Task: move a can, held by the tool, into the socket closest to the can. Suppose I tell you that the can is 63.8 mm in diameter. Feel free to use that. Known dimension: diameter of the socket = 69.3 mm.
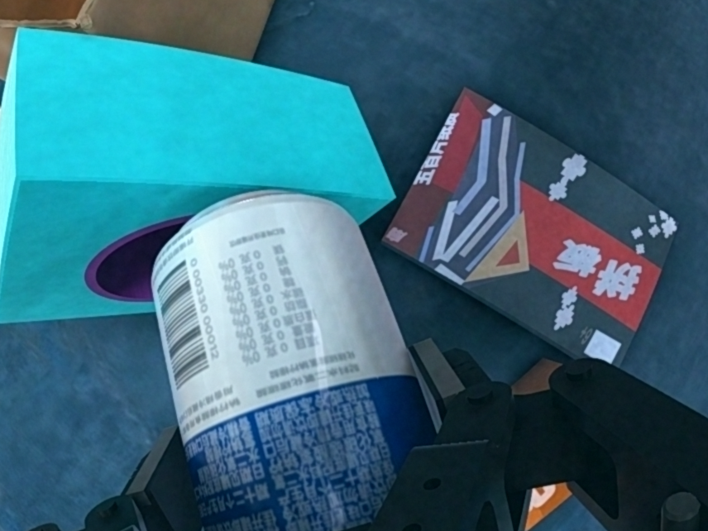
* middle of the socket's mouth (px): [187, 263]
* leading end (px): [249, 238]
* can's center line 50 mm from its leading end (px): [295, 393]
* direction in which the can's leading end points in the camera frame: [-0.26, -0.87, 0.42]
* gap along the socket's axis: 11 mm
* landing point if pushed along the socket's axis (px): [241, 208]
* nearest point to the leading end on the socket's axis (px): [193, 290]
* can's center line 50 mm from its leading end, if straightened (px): [294, 398]
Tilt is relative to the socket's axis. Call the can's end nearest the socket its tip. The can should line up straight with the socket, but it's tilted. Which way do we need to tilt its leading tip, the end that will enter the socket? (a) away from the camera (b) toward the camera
b
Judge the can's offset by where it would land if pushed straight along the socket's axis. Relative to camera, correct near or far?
Far
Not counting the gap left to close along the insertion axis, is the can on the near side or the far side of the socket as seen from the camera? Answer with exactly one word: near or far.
near
